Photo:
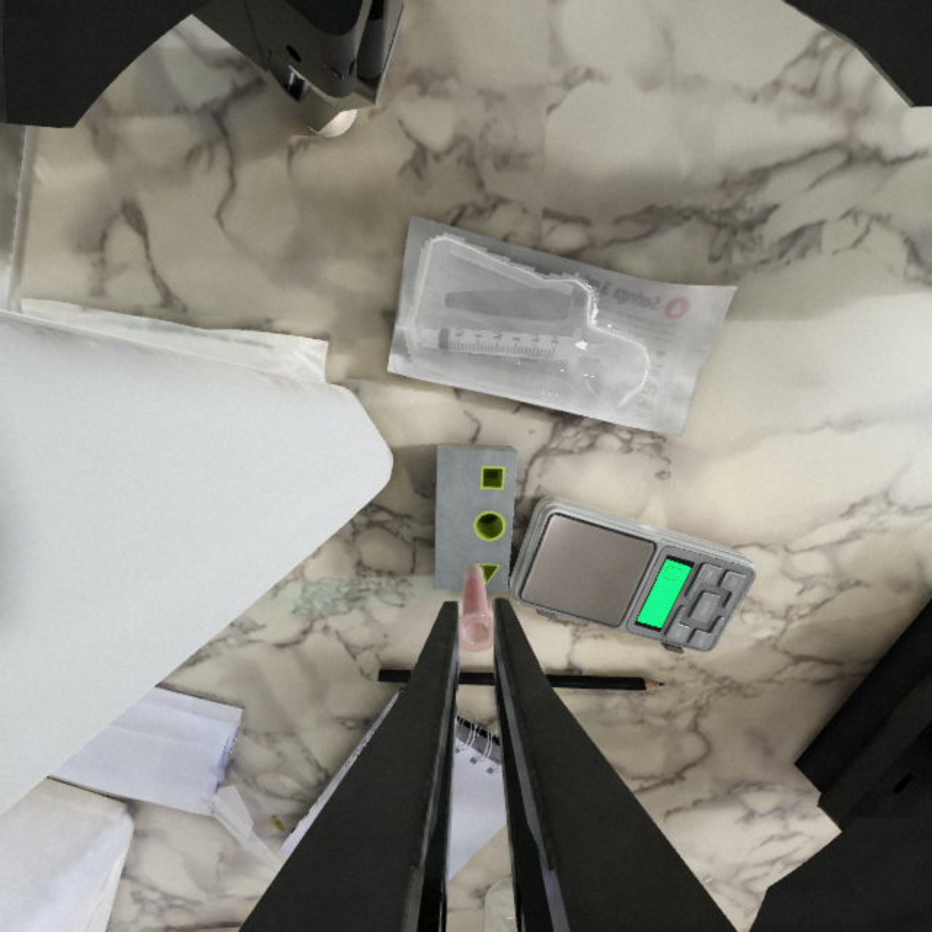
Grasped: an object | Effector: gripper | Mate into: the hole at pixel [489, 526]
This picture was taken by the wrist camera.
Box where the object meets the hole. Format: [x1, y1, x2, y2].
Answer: [380, 500, 530, 650]
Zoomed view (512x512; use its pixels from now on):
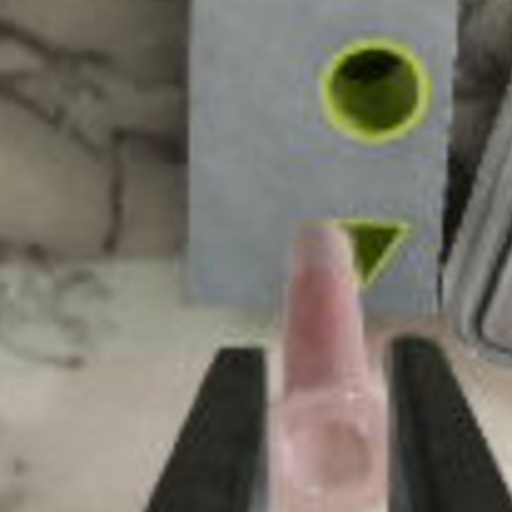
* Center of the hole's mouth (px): (374, 91)
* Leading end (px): (319, 246)
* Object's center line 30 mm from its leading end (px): (327, 437)
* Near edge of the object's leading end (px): (316, 219)
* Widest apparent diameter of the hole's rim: 90 px
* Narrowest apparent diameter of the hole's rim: 84 px
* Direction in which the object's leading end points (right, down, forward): [0.00, -0.25, 0.97]
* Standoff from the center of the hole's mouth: 15 mm
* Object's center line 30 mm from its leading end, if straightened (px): (325, 419)
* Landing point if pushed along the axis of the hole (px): (317, 186)

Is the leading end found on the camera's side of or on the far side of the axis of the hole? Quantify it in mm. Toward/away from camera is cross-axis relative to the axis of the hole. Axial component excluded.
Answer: Far side, 14 mm

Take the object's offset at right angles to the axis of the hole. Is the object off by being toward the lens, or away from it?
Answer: Away from the lens, 14 mm.

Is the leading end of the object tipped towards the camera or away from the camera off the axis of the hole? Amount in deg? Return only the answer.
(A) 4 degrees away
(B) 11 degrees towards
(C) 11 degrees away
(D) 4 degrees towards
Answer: D

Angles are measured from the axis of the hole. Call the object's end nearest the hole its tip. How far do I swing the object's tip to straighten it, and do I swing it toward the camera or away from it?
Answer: 4°, away from the camera
